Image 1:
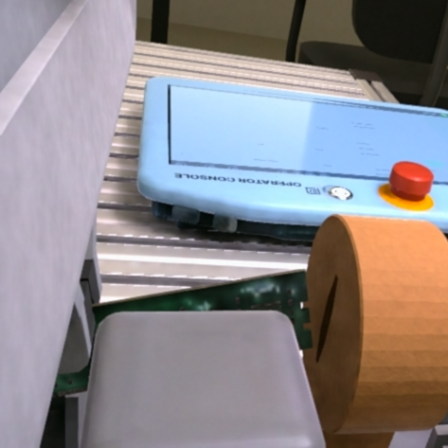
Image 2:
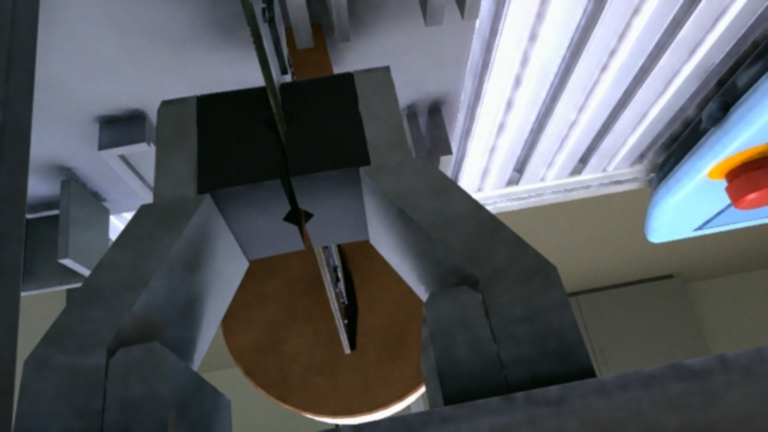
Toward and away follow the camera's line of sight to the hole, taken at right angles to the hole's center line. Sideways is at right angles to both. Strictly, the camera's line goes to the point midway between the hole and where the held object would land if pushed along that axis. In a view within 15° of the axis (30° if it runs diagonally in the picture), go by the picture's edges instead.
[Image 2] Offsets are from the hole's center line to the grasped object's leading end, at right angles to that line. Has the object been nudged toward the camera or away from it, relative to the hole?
Toward it
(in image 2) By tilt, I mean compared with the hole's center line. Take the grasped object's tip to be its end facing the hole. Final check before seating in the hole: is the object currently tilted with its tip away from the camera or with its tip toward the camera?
It is tilted with its tip 14.5° toward the camera.
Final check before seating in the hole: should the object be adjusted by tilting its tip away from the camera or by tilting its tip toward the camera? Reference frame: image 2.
It should be adjusted by tilting its tip 14.5° away from the camera.
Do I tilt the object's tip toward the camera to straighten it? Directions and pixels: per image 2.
No.
